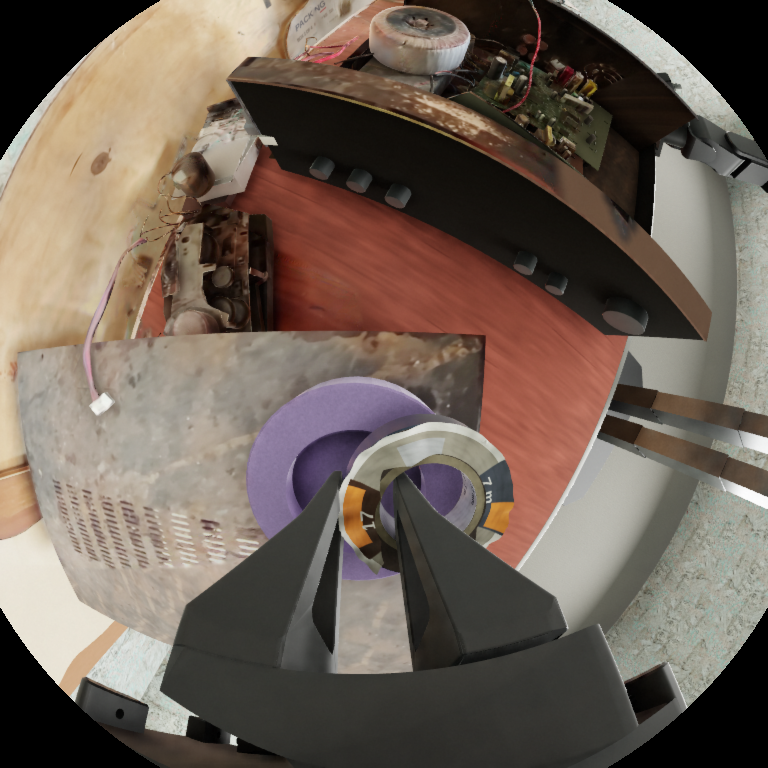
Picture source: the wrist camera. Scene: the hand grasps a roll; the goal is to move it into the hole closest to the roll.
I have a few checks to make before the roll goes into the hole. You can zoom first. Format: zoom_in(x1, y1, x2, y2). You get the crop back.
zoom_in(210, 290, 590, 670)
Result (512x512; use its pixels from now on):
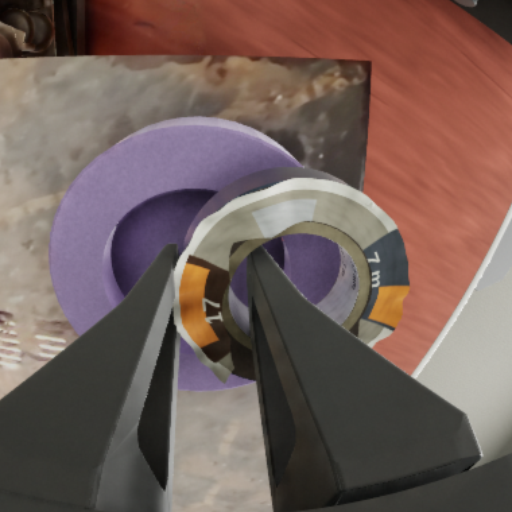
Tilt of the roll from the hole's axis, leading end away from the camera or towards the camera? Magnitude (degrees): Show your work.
Leading end at [284, 267]
10 mm back along its center line: [290, 282]
If it were straight, that would be at [290, 282]
The difference has a component of 0.7 px towards the camera
At about 3.14 px/mm, that's 0.7 / 3.14 = 0.2 mm
Its rear end leans asin(0.2 / 10) = 1° that way, so its leading end points away from the camera
Answer: Away, 1 degree
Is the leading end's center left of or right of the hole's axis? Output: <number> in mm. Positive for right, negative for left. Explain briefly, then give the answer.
Leading end at [284, 267], hole at [195, 280]
Gap along the axis ≈ 12.6 mm
Pushed straight in, it lands at [278, 250]
Its miss has a component of 86.0 px right
Scale that way ≈ 3.09 px/mm
Offset = 86.0 / 3.09 = 27.8 mm
Answer: 27.8
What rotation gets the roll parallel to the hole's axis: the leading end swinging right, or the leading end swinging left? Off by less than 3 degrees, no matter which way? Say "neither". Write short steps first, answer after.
Leading end at [284, 267]
10 mm back along its center line: [290, 282]
If it were straight, that would be at [290, 282]
The difference has a component of 0.2 px left
At about 3.65 px/mm, that's 0.2 / 3.65 = 0.1 mm
Its rear end leans asin(0.1 / 10) = 1° that way, so its leading end points right
Answer: neither
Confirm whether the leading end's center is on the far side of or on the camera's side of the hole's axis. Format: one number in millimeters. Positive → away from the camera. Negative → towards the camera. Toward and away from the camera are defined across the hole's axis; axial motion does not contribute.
-6.8
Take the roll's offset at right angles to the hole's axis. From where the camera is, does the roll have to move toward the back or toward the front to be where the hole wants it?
back
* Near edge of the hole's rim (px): [180, 189]
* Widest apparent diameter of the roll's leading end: 204 px
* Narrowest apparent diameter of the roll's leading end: 180 px
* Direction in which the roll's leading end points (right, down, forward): [-0.04, -0.09, 1.00]
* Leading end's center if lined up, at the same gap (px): [194, 298]
